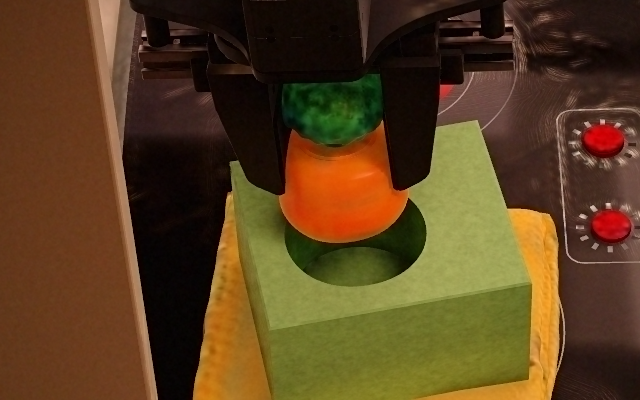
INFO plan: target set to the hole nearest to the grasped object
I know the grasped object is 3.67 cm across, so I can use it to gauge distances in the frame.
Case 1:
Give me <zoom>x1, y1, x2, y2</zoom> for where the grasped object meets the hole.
<zoom>210, 50, 490, 330</zoom>
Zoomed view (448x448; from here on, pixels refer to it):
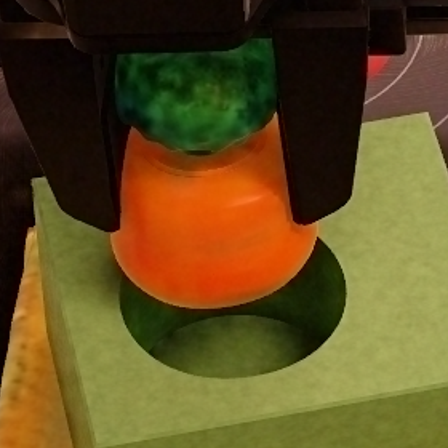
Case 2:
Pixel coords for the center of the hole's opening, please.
(232, 292)
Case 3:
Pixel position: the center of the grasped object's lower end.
(217, 253)
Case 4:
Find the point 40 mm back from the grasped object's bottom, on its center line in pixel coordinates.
(195, 69)
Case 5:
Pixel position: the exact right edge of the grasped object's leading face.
(312, 245)
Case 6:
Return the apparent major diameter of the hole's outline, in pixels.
227 px
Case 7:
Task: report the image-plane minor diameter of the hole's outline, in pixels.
168 px
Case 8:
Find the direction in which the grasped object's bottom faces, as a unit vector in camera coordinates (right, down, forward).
[0.10, 0.79, 0.60]
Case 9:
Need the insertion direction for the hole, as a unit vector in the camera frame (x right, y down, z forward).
[0.04, 0.67, 0.74]
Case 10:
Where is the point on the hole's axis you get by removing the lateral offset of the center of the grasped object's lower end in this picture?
(231, 280)
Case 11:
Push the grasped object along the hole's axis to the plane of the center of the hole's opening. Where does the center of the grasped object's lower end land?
(217, 265)
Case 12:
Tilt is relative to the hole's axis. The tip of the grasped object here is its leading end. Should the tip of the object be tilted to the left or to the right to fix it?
The tip should be tilted to the left.
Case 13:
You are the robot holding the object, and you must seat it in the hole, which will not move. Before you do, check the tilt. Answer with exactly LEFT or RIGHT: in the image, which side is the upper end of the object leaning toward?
LEFT
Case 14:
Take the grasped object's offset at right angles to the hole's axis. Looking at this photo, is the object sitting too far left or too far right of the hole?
It's sitting too far left.
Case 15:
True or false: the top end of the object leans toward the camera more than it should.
False
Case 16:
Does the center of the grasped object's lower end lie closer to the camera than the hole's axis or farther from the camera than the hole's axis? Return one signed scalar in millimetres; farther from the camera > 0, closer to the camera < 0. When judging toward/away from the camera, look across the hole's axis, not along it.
6.6
